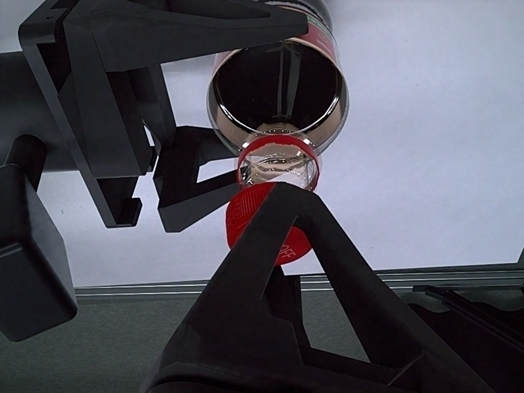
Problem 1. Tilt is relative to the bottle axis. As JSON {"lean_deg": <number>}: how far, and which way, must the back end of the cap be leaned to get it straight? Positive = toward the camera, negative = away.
{"lean_deg": 4}
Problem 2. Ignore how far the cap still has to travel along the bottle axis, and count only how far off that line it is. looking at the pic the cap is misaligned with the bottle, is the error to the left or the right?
to the left
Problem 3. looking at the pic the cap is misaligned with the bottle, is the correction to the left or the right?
to the right
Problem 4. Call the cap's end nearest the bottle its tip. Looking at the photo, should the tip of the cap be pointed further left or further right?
It should be pointed further right.
